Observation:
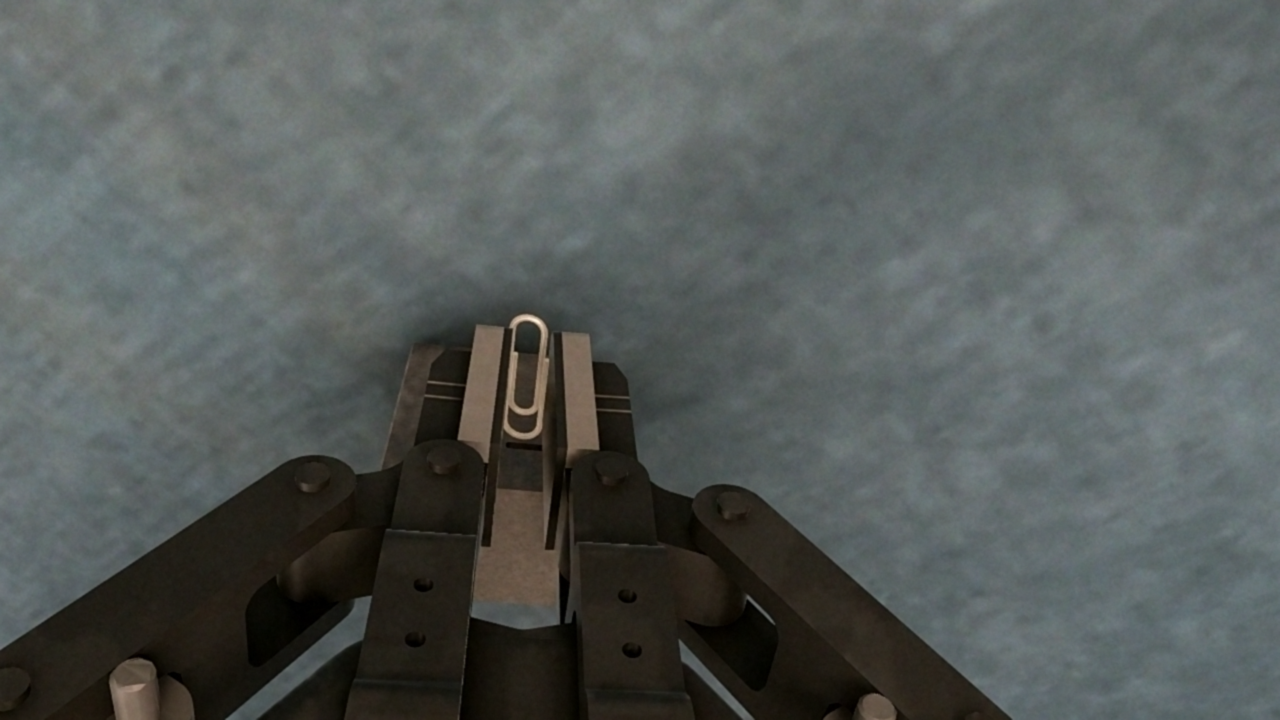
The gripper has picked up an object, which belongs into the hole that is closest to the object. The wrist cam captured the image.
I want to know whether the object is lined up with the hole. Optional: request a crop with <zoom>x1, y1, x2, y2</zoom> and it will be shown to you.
<zoom>430, 270, 650, 490</zoom>
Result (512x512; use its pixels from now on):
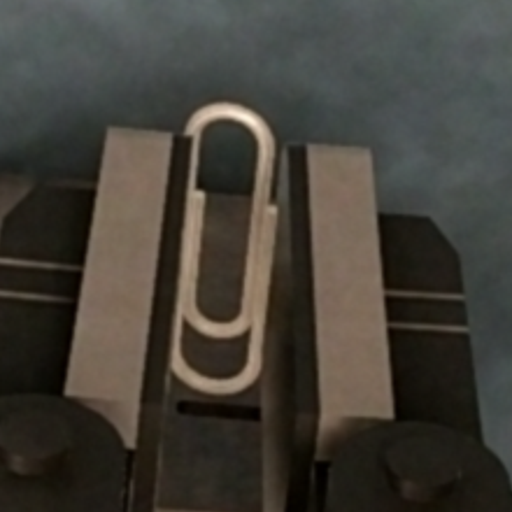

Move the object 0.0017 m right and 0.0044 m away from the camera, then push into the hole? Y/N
No. Twist the object 10° counterclockwise, as seen from its rear end. Then make that move, and push it straight in.

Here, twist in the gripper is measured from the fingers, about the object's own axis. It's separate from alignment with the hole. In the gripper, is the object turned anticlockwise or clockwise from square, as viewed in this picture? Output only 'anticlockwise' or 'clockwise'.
clockwise

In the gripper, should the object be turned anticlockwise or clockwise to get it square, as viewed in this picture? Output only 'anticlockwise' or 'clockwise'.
anticlockwise

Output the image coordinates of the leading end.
[209, 391]

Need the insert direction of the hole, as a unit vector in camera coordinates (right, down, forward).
[-0.13, 0.83, 0.54]

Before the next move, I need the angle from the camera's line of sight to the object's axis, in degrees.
52

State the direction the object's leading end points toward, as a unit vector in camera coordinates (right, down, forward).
[-0.14, 0.82, 0.55]

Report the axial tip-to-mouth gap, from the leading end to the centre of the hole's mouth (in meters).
0.0054

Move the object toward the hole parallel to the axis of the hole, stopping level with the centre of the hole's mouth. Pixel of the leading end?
[205, 440]
